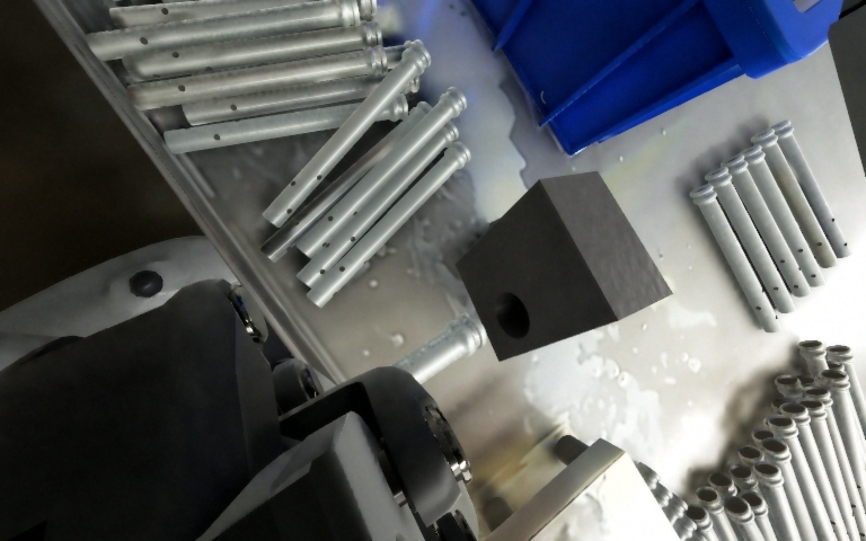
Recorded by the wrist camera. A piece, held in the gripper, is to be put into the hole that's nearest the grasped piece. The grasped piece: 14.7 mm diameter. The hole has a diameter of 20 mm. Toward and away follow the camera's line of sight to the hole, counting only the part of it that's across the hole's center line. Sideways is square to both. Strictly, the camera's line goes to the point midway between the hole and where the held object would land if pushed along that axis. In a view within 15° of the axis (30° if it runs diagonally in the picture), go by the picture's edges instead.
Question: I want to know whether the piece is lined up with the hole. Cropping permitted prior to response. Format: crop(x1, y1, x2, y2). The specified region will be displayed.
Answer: crop(390, 230, 560, 400)
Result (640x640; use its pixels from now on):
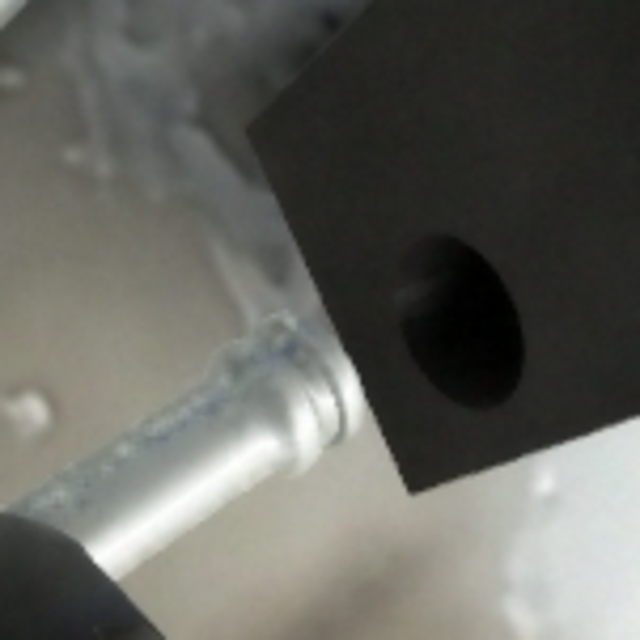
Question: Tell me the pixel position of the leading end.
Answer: [318, 370]
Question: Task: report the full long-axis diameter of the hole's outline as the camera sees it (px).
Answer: 186 px
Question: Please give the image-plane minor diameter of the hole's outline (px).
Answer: 114 px
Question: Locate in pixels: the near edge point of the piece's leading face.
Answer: [353, 357]
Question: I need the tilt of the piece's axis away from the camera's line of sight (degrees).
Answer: 61.5°
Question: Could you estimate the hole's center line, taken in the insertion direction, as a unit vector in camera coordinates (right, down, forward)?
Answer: [0.85, -0.23, 0.48]
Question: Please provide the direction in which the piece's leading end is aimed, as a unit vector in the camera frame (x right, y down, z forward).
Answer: [0.79, -0.41, 0.46]
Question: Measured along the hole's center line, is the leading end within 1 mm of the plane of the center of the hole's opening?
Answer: No
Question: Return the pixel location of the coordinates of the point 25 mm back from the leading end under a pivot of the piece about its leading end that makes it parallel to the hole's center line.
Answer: [107, 451]
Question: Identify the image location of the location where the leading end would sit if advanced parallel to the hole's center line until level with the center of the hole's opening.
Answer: [454, 318]
